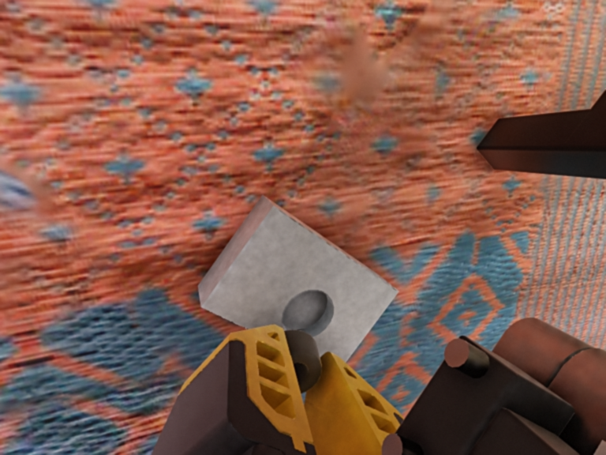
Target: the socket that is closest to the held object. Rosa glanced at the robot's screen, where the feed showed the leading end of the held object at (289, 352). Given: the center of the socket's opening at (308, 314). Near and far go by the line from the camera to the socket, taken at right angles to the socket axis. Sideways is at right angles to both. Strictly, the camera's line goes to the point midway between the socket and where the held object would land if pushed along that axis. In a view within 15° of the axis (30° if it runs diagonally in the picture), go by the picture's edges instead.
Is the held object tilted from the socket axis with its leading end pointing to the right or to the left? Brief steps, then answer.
Leading end at (289, 352)
10 mm back along its center line: (293, 368)
If it were straight, that would be at (296, 366)
The difference has a component of 3.5 px to the left
At about 2.46 px/mm, that's 3.5 / 2.46 = 1.4 mm
Its back end leans asin(1.4 / 10) = 8° that way, so its leading end points to the right
=> right

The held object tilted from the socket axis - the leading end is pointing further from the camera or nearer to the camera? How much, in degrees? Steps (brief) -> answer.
Leading end at (289, 352)
10 mm back along its center line: (293, 368)
If it were straight, that would be at (296, 366)
The difference has a component of 0.2 px further from the camera
At about 1.85 px/mm, that's 0.2 / 1.85 = 0.1 mm
Its back end leans asin(0.1 / 10) = 1° that way, so its leading end points nearer to the camera
=> nearer, 1 degree

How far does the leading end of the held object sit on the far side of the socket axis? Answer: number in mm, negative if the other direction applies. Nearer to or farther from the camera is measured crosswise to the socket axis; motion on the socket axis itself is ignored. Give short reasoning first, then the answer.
Leading end at (289, 352), socket at (308, 314)
Gap along the axis ≈ 11.7 mm
Pushed straight in, it lands at (281, 336)
Its miss has a component of 4.7 px further from the camera
Scale that way ≈ 1.72 px/mm
Offset = 4.7 / 1.72 = 2.7 mm
=> 2.7

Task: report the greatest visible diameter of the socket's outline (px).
56 px

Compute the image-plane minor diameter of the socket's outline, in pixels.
45 px

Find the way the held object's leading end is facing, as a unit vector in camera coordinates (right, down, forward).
[-0.21, -0.38, 0.90]

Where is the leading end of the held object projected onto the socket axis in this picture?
(317, 328)
